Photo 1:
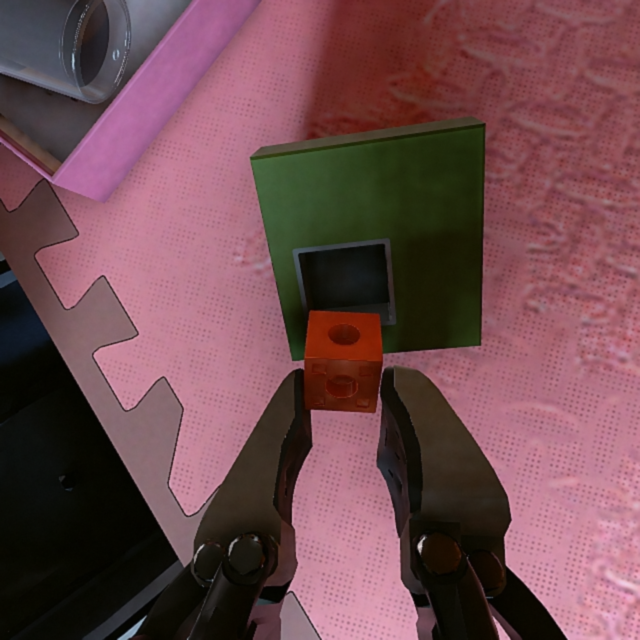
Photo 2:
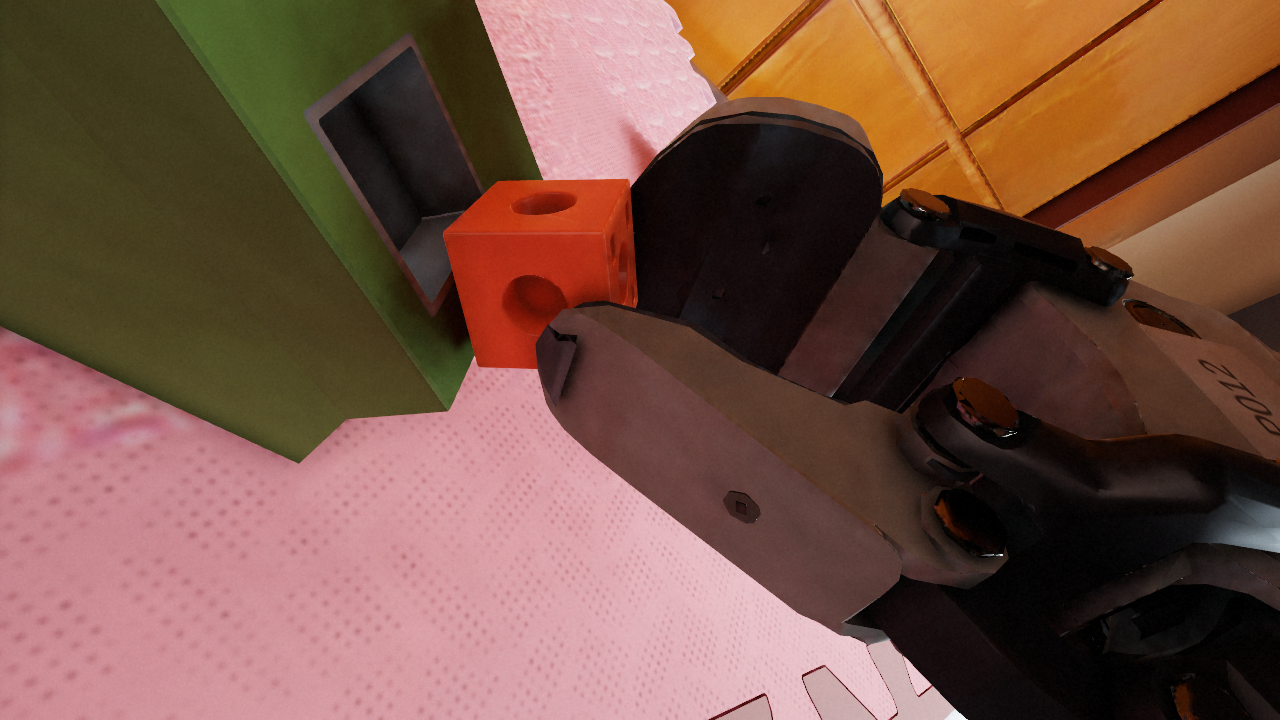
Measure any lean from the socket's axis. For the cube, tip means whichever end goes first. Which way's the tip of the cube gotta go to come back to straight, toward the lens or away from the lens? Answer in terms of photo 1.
Away
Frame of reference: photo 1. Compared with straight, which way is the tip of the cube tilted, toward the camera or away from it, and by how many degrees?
Toward the camera, 9°
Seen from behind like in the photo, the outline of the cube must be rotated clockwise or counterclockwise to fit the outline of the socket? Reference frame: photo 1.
counterclockwise
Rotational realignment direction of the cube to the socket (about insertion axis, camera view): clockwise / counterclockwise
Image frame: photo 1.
counterclockwise
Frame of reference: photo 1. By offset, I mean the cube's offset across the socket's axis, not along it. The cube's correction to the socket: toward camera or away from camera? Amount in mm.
Toward camera, 14.5 mm.
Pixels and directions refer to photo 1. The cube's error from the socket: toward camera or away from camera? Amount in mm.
Away from camera, 14.5 mm.
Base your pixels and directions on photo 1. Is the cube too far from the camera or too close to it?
Too far from the camera, by 14.5 mm.
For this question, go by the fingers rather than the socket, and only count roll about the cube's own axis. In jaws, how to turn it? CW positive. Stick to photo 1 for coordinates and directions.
-7°
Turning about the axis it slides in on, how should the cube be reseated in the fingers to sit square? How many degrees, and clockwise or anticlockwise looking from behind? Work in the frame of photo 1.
7 degrees anticlockwise
